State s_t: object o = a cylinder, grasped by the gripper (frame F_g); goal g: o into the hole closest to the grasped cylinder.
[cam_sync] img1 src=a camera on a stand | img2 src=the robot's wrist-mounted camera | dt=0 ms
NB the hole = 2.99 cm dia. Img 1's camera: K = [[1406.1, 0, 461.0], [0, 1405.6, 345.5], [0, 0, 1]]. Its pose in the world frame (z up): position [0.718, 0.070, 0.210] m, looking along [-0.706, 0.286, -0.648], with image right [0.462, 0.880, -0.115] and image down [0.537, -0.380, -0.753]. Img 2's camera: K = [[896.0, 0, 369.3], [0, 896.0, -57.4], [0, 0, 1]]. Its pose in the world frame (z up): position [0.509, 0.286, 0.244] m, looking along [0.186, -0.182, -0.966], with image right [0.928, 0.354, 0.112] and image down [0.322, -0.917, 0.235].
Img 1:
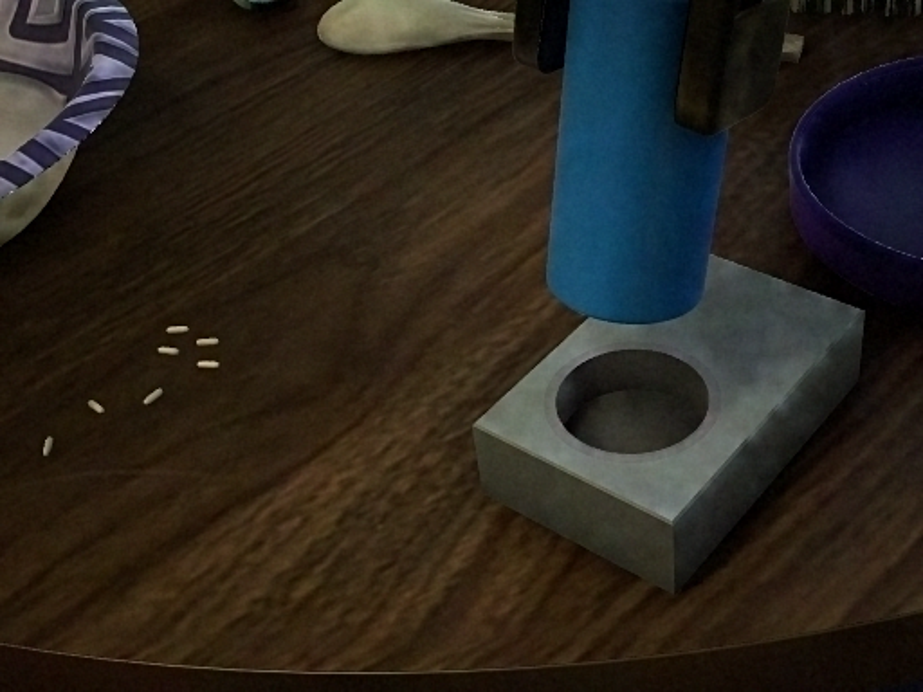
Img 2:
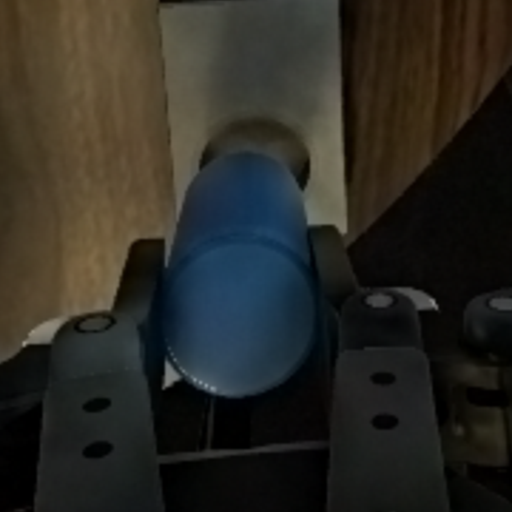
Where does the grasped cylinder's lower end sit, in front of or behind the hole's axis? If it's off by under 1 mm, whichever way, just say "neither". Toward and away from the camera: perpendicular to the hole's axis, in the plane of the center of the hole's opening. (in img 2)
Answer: in front

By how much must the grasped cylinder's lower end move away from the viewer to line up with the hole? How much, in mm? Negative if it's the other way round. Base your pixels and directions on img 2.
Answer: +2.3

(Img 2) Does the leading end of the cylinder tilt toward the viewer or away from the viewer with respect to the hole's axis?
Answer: away

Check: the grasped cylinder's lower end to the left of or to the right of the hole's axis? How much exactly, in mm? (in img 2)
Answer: 2.6 mm left

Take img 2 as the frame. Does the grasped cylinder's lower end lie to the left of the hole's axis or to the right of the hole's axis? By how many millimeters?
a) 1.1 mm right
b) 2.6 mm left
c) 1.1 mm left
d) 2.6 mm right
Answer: b
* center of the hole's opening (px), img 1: (631, 399)
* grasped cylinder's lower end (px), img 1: (624, 286)
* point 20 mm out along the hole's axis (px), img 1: (627, 321)
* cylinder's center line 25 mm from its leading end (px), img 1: (638, 163)
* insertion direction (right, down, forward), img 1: [0.12, 0.75, 0.65]
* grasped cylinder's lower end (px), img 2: (243, 210)
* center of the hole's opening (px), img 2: (255, 168)
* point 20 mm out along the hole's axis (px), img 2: (254, 206)
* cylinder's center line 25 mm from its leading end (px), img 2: (242, 247)
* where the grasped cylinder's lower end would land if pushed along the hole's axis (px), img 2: (245, 160)
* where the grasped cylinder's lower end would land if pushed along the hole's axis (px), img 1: (629, 387)

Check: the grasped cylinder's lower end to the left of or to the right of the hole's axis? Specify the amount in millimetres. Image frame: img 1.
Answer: 0.4 mm left
